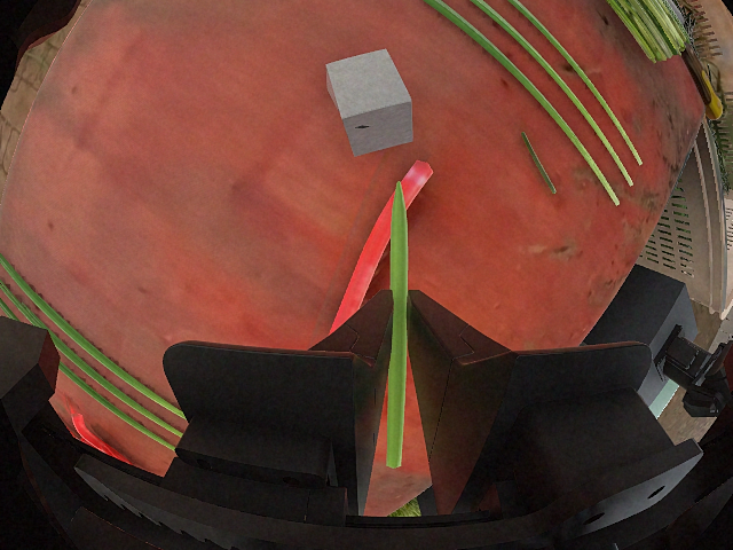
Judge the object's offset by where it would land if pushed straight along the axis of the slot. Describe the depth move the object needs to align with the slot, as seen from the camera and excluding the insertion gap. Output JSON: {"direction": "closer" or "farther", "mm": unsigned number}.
{"direction": "closer", "mm": 8.8}

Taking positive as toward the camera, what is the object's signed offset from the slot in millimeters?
-8.8 mm

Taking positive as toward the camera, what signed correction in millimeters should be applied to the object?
+8.8 mm

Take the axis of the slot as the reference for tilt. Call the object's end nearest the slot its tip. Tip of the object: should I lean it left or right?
Left.

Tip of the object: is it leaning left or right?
Right.

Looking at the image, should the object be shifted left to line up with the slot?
Yes

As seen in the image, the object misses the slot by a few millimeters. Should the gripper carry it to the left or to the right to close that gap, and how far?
To the left, 7.1 mm

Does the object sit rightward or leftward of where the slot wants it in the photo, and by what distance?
Rightward, 7.1 mm
